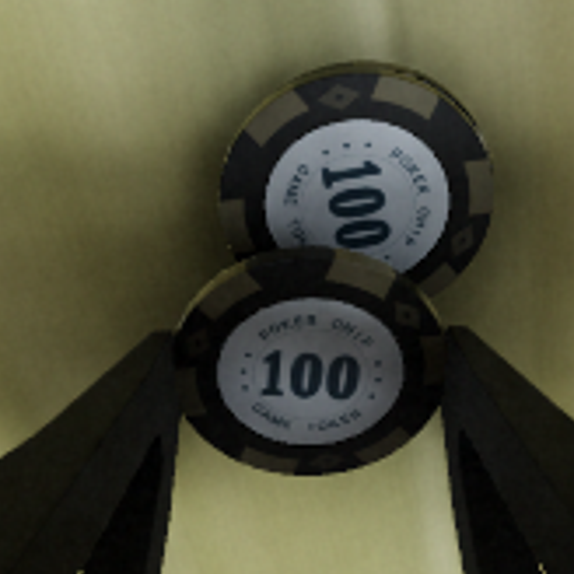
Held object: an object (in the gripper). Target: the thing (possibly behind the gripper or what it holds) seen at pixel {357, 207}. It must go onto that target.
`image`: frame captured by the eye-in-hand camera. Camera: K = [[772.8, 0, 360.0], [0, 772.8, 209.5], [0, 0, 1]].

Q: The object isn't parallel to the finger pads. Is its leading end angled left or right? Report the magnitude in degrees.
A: Can't tell exactly from this view: probably between 13.0 degrees left and 24.0 degrees right. I'd look again from closer, or from another side.
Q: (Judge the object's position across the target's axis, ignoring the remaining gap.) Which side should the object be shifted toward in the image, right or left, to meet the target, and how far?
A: Right, 8.2 mm
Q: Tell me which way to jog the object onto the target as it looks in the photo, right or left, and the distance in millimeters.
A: Right, 8.2 millimeters
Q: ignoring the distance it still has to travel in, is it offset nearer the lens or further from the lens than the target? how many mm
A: further from the lens, 21.0 mm
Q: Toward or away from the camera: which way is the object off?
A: Away from the camera
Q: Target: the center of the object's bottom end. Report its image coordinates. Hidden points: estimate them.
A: [311, 361]
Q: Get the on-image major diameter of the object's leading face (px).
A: 272 px
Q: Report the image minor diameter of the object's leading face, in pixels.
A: 215 px
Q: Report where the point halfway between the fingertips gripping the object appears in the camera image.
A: [311, 360]
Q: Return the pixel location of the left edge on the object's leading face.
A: [174, 370]
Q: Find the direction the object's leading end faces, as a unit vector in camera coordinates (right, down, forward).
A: [-0.06, -0.47, 0.88]
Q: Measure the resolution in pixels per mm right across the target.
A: 6.9
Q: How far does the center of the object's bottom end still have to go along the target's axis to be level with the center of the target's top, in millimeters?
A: 8.3 mm
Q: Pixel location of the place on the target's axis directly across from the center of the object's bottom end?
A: [361, 234]
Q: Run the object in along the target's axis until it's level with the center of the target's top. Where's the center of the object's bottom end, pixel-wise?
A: [310, 328]
